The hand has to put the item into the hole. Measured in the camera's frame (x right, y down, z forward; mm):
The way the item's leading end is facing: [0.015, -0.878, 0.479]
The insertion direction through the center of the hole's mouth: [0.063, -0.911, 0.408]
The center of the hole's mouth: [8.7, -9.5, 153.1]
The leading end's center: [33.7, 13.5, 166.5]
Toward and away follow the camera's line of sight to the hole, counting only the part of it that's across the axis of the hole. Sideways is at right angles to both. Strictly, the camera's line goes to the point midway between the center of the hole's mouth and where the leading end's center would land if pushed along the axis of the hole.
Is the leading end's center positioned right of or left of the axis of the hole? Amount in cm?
right, 2.32 cm

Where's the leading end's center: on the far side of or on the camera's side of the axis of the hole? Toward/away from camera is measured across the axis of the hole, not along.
far side

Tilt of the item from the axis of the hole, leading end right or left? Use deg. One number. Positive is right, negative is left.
-3.3

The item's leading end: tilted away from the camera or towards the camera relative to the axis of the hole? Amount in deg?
away, 4.1 deg
